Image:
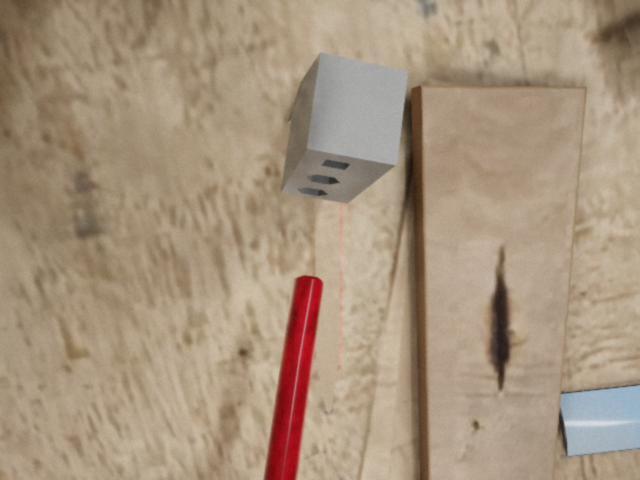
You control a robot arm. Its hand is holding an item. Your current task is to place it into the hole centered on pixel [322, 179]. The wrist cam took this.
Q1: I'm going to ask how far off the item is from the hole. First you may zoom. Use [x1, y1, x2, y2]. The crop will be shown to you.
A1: [130, 130, 440, 440]
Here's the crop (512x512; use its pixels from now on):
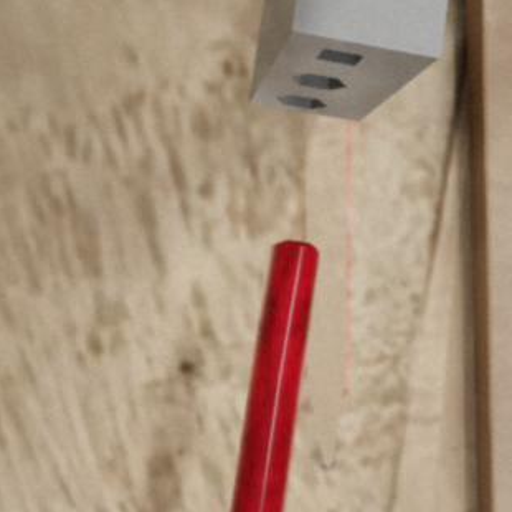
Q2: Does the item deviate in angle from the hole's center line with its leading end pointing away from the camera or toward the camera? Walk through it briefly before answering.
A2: If it were straight, the item would be seen about 85° from end-on
It's seen about 80° from end-on
Its rear end leans 85 - 80 = 5° toward the camera, so its leading end points away from the camera
=> away
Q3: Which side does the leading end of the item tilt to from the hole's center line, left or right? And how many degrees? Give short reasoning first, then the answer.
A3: Leading end at (295, 243)
30 mm back along its center line: (272, 405)
If it were straight, that would be at (273, 404)
The difference has a component of 1.5 px left
At about 5.46 px/mm, that's 1.5 / 5.46 = 0.3 mm
Its rear end leans asin(0.3 / 30) = 1° that way, so its leading end points right
=> right, 1°
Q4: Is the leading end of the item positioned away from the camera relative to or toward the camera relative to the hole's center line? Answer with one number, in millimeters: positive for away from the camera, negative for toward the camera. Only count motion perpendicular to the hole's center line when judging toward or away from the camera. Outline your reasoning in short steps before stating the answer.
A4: Leading end at (295, 243), hole at (318, 82)
Gap along the axis ≈ 34.2 mm
Pushed straight in, it lands at (319, 70)
Its miss has a component of 12.1 px toward the camera
Scale that way ≈ 1.28 px/mm
Offset = 12.1 / 1.28 = 9.5 mm
=> -9.5
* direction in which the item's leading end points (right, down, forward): [0.14, -0.96, 0.24]
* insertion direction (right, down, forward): [0.13, -0.98, 0.15]
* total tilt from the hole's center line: 6°
